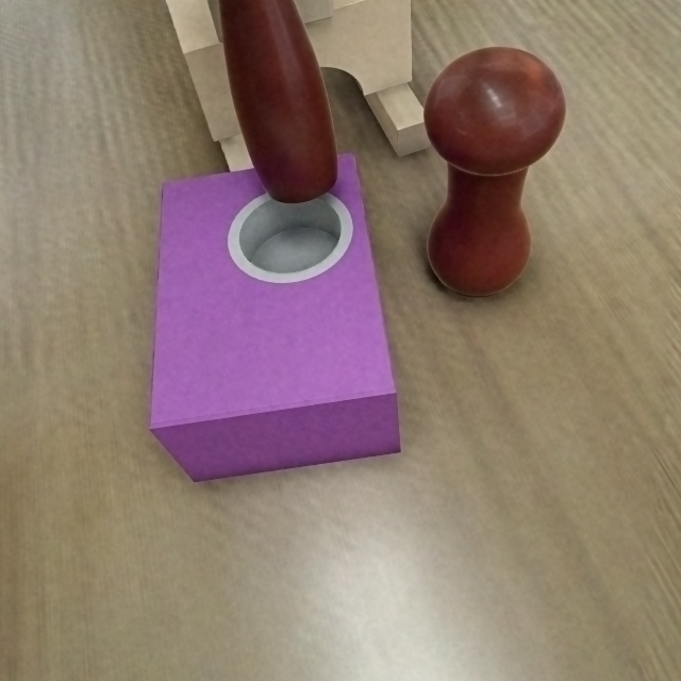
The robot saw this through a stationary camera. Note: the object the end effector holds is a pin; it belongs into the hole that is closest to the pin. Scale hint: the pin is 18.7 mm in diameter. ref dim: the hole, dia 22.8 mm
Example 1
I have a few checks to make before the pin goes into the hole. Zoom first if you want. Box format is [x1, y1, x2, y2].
[110, 0, 470, 360]
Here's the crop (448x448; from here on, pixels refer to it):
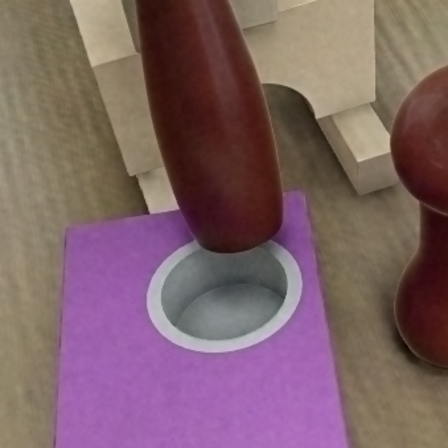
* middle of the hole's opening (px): (223, 289)
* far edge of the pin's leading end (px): (233, 203)
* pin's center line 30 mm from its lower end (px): (196, 60)
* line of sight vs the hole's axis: 43°
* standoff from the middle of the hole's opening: 4.4 mm
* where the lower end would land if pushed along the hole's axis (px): (242, 245)
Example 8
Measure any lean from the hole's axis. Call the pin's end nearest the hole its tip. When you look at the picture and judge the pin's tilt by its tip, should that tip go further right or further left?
The tip should go further left.
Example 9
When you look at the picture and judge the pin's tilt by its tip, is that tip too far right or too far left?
The tip is too far right.
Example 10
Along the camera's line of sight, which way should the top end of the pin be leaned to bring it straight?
Toward the camera
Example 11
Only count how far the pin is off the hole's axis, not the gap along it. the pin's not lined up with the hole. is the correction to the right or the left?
to the left
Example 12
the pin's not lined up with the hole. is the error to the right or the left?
to the right
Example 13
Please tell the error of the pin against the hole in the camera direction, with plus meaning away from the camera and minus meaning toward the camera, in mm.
+9.5 mm
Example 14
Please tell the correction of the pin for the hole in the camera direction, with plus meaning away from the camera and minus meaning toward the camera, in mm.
-9.5 mm
